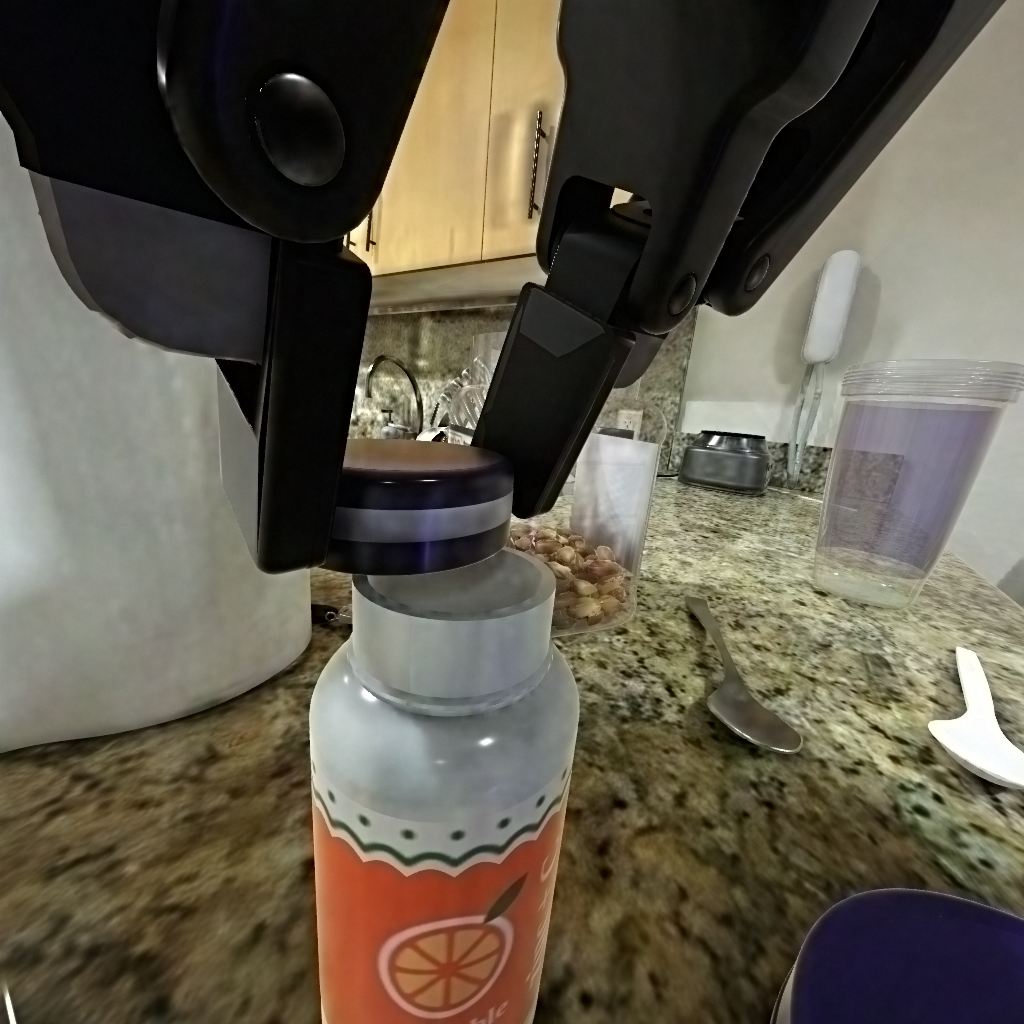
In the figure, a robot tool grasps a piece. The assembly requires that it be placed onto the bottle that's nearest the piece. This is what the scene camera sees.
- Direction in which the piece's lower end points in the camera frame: [-0.07, 0.96, 0.27]
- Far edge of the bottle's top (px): (453, 539)
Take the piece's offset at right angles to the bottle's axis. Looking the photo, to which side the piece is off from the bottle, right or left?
Left
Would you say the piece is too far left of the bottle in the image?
Yes
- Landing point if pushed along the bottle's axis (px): (400, 560)
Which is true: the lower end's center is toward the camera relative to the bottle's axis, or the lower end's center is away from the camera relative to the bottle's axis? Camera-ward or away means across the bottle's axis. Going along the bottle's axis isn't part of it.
Away
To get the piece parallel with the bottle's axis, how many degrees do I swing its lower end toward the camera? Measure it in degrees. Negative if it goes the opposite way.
+1
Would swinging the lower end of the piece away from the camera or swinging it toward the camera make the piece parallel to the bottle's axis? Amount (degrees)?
Toward, 1°
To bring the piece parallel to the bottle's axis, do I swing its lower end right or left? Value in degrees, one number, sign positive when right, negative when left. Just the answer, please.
-1
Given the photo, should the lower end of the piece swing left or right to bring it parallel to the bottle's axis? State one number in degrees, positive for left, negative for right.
+1
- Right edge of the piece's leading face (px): (507, 532)
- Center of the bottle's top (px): (457, 570)
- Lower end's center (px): (401, 531)
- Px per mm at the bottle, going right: 5.5
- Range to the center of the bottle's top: 7.7 cm
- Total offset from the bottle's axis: 11.4 mm
